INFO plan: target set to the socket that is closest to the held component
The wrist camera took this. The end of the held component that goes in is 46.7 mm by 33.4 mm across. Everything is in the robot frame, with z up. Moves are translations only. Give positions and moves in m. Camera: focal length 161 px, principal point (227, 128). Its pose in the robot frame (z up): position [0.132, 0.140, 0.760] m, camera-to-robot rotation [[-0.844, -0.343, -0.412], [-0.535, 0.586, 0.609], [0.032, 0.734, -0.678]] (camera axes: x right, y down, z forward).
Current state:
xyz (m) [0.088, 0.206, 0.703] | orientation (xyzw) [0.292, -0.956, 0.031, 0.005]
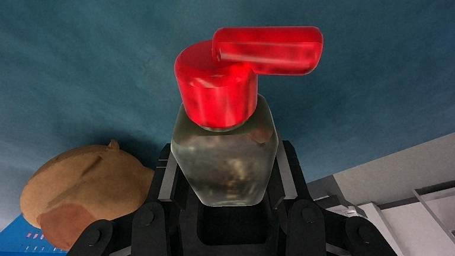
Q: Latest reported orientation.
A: [0.292, -0.956, 0.031, 0.005]
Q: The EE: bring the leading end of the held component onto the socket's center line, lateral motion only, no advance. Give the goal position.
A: [0.087, 0.205, 0.721]
